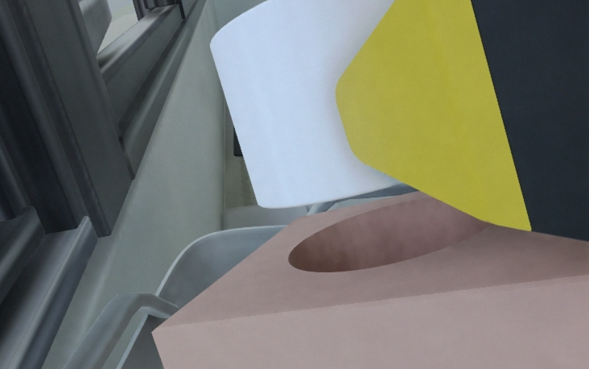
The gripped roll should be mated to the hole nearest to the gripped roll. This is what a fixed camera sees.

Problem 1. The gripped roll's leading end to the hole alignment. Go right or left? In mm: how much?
0.7 mm left
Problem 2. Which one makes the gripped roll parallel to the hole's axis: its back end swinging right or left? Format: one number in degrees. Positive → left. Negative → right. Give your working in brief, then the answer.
Leading end at (375,169)
30 mm back along its center line: (344,57)
If it were straight, that would be at (342,57)
The difference has a component of 1.8 px right
At about 4.0 px/mm, that's 1.8 / 4.0 = 0.4 mm
Its back end leans asin(0.4 / 30) = 1° that way, so its leading end points left
So: +1
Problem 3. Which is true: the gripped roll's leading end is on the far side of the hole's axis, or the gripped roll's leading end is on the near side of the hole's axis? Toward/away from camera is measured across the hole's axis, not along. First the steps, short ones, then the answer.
Leading end at (375,169), hole at (390,228)
Gap along the axis ≈ 20.8 mm
Pushed straight in, it lands at (397,244)
Its miss has a component of 17.1 px to the near side
Scale that way ≈ 0.96 px/mm
Offset = 17.1 / 0.96 = 17.8 mm
So: near side
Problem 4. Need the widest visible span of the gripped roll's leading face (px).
258
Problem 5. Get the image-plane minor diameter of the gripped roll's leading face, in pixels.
34
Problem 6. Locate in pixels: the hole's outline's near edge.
(399,261)
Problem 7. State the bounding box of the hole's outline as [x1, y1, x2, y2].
[288, 193, 504, 272]
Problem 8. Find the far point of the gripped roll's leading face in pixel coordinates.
(371,157)
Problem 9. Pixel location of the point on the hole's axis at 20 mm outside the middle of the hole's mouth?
(371,165)
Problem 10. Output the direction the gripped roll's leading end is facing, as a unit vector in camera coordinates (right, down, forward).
[0.28, 0.95, 0.10]
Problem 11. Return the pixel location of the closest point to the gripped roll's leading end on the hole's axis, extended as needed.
(370,162)
